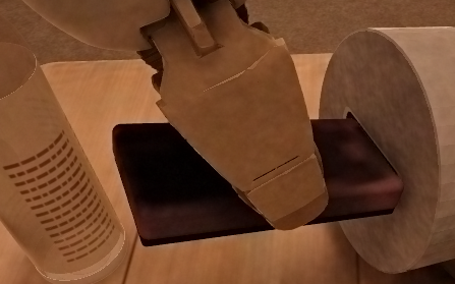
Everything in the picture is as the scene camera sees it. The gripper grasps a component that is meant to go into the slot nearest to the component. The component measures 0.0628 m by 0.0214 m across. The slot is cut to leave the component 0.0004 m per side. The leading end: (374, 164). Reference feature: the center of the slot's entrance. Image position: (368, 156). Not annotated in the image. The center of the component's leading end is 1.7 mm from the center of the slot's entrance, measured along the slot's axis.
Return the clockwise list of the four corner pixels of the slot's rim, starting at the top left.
(348, 108), (399, 176), (390, 207), (341, 139)
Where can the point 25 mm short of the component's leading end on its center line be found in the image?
(335, 167)
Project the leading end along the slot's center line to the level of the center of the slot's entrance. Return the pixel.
(377, 163)
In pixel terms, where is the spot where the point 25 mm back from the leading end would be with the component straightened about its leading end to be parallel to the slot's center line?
(334, 170)
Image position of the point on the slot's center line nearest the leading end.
(365, 156)
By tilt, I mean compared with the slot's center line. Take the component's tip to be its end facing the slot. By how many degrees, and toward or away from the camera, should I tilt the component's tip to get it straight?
3.5 degrees, toward the camera.
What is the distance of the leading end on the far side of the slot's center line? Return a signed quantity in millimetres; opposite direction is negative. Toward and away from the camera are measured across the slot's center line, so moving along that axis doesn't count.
-9.3
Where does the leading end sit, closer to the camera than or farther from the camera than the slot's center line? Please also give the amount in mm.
9.3 mm closer
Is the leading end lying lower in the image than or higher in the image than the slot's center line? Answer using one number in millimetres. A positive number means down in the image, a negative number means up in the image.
+4.9
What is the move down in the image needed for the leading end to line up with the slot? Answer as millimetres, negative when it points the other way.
-4.9
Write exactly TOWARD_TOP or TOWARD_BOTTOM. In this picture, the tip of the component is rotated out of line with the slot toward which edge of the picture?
TOWARD_BOTTOM
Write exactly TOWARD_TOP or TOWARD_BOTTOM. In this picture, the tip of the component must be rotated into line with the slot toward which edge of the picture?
TOWARD_TOP
